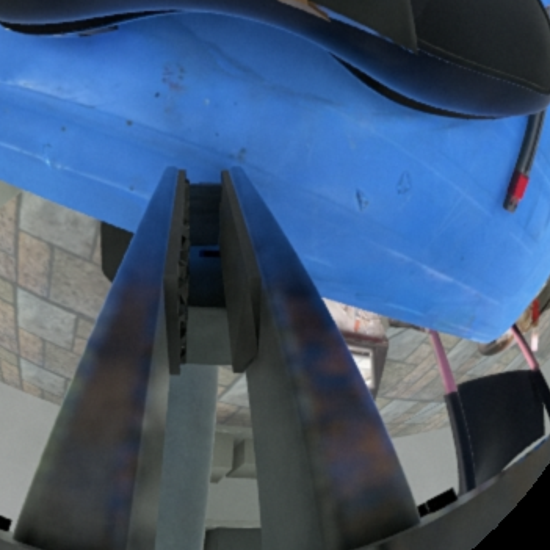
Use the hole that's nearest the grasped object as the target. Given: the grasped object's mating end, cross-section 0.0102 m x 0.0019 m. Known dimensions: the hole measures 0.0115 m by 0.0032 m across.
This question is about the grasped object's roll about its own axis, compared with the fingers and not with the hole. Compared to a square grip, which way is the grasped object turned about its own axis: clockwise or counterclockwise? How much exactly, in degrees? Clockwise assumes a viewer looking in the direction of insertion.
counterclockwise, 6°
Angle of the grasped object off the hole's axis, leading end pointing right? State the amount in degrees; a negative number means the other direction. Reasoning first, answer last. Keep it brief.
Leading end at (203, 246)
20 mm back along its center line: (205, 183)
If it were straight, that would be at (205, 184)
The difference has a component of 0.5 px right
At about 3.66 px/mm, that's 0.5 / 3.66 = 0.1 mm
Its back end leans asin(0.1 / 20) = 0° that way
So: 0
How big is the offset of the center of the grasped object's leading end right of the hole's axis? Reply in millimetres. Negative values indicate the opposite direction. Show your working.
Leading end at (203, 246), hole at (222, 254)
Gap along the axis ≈ 2.9 mm
Pushed straight in, it lands at (203, 253)
Its miss has a component of 18.4 px left
Scale that way ≈ 3.25 px/mm
Offset = 18.4 / 3.25 = 5.7 mm
So: -5.7
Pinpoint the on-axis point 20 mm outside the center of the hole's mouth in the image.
(225, 194)
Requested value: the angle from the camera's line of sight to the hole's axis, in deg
56°
